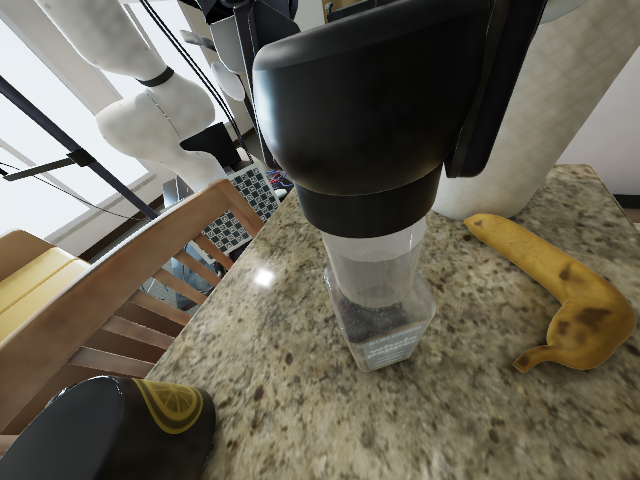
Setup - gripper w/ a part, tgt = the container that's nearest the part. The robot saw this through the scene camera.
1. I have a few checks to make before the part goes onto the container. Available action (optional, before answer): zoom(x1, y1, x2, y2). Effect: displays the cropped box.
zoom(230, 0, 590, 360)
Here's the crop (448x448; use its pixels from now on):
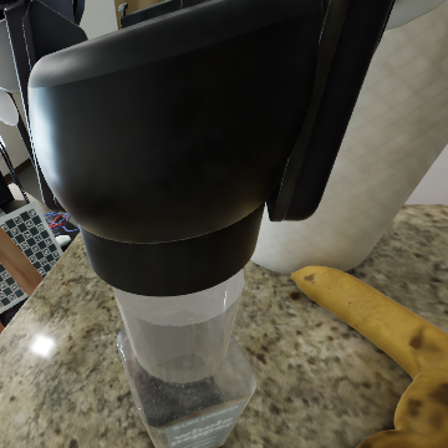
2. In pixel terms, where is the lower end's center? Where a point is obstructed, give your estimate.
(165,237)
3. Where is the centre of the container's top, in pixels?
(173,274)
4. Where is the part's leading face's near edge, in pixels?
(168,297)
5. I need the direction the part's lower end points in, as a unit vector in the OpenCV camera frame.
[0.21, 0.65, 0.73]
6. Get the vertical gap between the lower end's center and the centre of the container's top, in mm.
13
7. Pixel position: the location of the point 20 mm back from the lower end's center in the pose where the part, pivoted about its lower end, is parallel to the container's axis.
(159,167)
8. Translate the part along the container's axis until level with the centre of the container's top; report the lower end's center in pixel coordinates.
(167,270)
